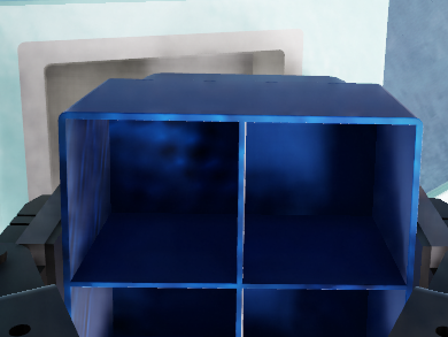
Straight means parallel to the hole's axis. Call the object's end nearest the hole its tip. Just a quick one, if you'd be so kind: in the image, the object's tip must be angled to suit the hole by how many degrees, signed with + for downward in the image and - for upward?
-6°

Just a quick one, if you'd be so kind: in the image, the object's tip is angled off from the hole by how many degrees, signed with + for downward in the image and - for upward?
+6°

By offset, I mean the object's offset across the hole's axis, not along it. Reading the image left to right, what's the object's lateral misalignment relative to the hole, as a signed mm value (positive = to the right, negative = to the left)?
+15 mm

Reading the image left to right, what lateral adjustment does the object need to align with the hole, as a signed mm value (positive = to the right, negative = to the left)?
-15 mm

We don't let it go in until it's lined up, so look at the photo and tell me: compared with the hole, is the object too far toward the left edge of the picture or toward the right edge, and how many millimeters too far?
Toward the right edge, 15 mm

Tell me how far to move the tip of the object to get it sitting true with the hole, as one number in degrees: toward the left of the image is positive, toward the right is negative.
22°

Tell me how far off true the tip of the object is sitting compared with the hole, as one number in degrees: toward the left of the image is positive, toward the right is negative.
-22°

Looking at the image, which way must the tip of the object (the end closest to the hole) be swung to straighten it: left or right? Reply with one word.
left
